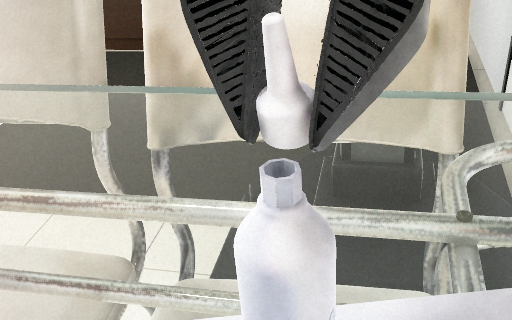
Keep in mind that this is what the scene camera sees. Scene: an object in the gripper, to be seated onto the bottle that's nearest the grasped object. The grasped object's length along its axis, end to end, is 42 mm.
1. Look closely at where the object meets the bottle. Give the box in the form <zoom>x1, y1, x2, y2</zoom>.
<zoom>140, 0, 430, 290</zoom>
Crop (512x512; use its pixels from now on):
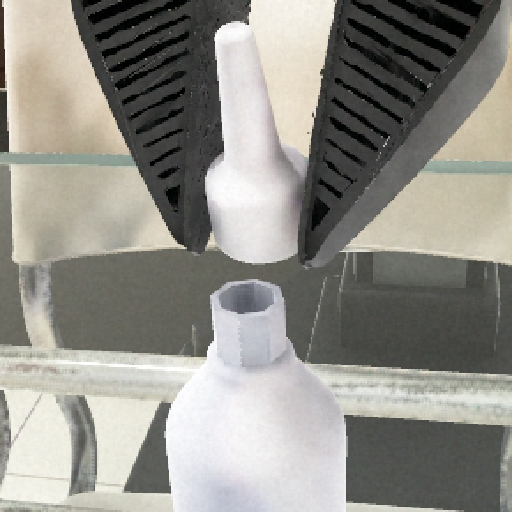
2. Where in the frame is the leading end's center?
x=265, y=230
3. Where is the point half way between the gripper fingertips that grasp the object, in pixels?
x=248, y=256
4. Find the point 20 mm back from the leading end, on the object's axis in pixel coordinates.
x=251, y=144
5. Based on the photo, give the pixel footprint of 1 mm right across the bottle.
5.1
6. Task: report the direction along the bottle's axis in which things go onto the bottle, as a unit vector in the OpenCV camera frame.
[0.07, 0.86, 0.50]
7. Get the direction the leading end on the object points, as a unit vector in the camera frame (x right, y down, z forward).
[0.16, 0.70, 0.69]
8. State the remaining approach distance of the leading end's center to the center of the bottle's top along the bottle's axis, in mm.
15 mm
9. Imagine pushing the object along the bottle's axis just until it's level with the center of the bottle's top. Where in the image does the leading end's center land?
x=269, y=300
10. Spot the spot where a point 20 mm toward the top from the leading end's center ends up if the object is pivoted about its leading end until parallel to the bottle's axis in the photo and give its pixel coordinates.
x=261, y=129
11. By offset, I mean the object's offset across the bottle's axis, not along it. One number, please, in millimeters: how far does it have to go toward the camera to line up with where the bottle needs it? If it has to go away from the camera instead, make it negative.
-1 mm
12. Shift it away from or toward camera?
Away
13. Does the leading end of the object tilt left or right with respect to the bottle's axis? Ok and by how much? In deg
Right, 5°
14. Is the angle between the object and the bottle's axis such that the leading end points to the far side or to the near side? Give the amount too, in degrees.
Far side, 14°
